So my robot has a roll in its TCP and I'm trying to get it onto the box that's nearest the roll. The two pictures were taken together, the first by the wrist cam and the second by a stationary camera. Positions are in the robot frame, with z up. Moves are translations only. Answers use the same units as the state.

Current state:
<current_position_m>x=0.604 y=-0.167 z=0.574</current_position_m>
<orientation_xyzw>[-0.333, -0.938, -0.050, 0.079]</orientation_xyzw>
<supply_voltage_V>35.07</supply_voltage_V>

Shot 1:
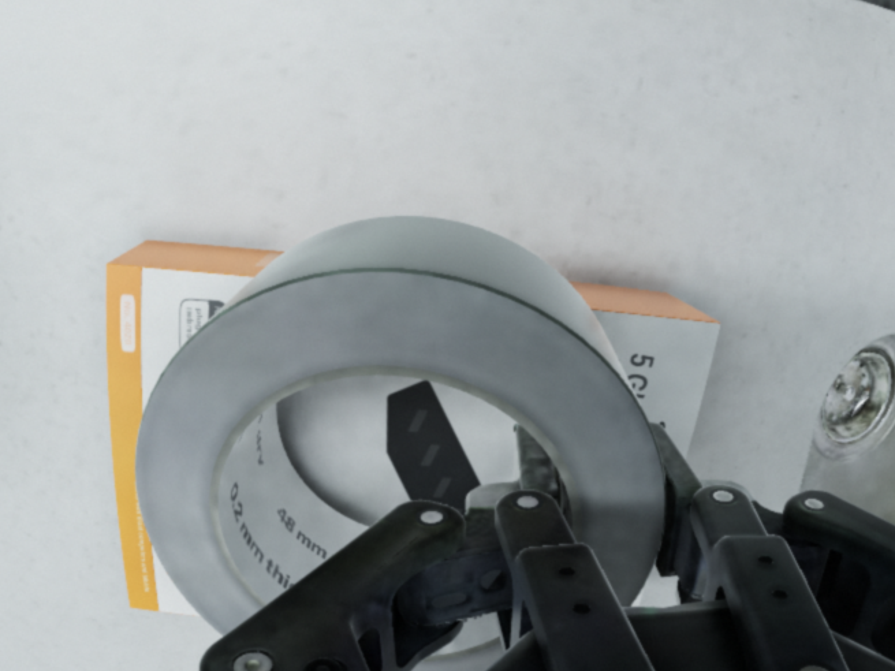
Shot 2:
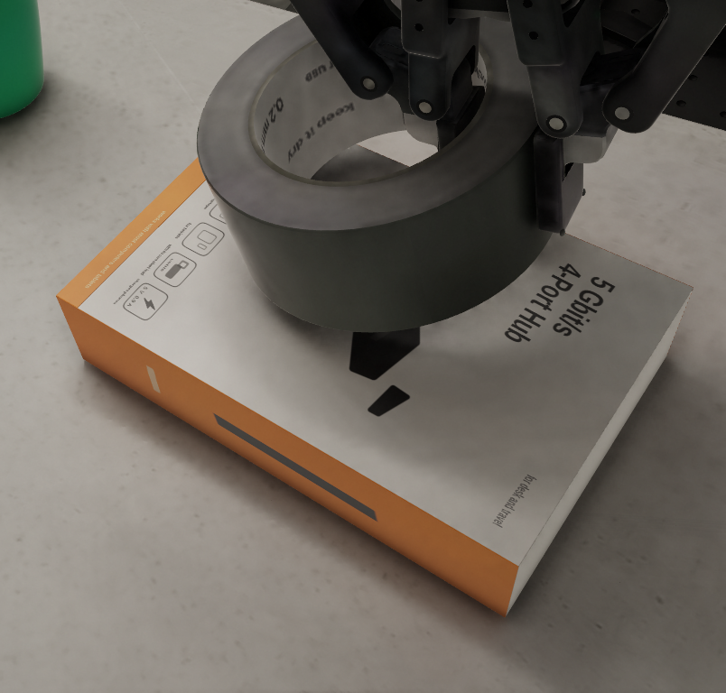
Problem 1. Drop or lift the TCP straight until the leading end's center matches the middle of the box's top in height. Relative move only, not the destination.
x=0.000 y=0.000 z=-0.018
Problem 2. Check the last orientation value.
[-0.333, -0.938, -0.050, 0.079]
